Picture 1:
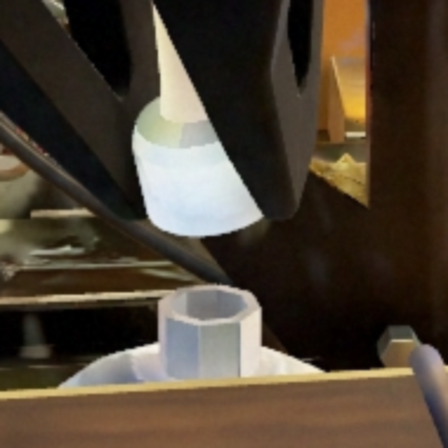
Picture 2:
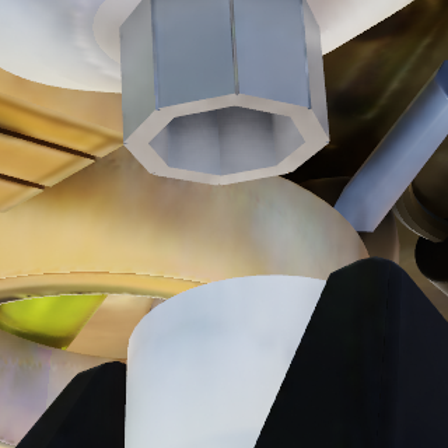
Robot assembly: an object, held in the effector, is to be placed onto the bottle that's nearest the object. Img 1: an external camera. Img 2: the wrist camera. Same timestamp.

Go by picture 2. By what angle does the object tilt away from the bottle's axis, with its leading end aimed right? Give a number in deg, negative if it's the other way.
2
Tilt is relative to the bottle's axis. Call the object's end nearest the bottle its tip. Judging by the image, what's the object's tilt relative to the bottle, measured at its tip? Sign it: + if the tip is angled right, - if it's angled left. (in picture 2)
2°
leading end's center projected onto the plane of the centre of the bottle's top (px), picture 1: (214, 295)
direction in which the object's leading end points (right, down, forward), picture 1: [0.16, 0.81, 0.56]
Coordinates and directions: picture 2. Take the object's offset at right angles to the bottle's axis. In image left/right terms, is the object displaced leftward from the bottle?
No
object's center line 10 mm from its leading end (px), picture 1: (199, 125)
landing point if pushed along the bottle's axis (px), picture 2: (254, 157)
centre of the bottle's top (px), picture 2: (227, 143)
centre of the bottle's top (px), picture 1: (209, 304)
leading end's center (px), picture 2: (267, 354)
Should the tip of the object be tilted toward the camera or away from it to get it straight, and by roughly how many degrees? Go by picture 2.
Toward the camera, 15°
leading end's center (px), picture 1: (214, 197)
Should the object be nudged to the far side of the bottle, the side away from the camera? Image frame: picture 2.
No
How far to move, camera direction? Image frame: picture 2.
2 mm toward the camera.
